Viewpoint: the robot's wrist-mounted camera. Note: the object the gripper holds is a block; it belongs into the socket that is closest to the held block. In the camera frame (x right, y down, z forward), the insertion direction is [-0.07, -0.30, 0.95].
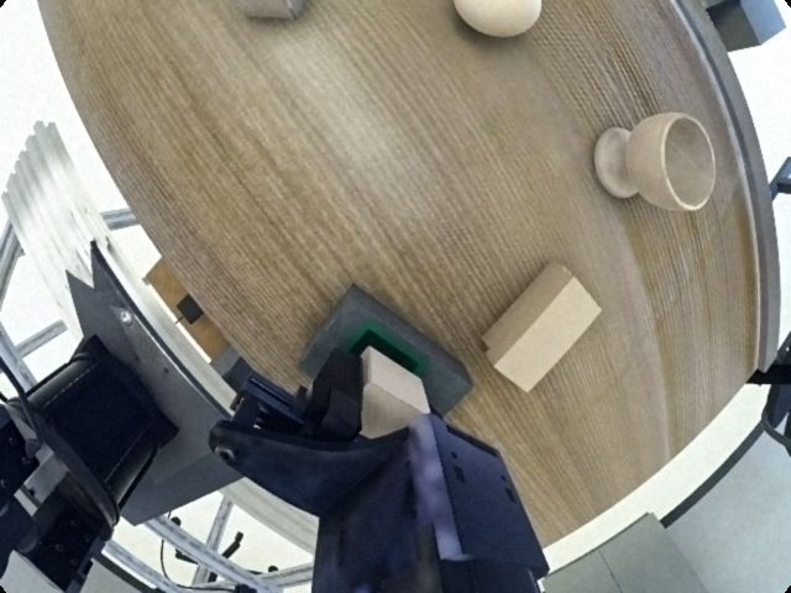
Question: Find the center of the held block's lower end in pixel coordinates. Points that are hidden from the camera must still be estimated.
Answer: (376, 385)

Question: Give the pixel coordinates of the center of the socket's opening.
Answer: (375, 369)

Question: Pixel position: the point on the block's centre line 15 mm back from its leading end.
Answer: (377, 404)

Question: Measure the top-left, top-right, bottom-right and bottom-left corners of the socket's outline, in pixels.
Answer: (367, 328), (420, 364), (381, 405), (330, 373)

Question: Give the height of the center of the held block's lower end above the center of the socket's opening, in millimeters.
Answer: 12.1

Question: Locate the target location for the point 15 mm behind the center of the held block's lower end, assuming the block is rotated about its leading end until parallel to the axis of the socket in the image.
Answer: (377, 405)

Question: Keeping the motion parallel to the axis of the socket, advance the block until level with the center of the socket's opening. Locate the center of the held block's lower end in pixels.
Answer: (376, 372)

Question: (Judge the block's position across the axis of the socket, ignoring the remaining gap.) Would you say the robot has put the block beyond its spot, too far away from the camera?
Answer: Yes

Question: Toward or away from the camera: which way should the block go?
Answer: Toward the camera

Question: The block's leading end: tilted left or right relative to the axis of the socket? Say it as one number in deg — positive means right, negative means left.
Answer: -1

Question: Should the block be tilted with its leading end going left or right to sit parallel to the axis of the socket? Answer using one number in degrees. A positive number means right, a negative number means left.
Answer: 1

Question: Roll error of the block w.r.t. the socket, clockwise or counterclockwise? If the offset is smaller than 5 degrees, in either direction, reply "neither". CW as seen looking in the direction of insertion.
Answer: neither
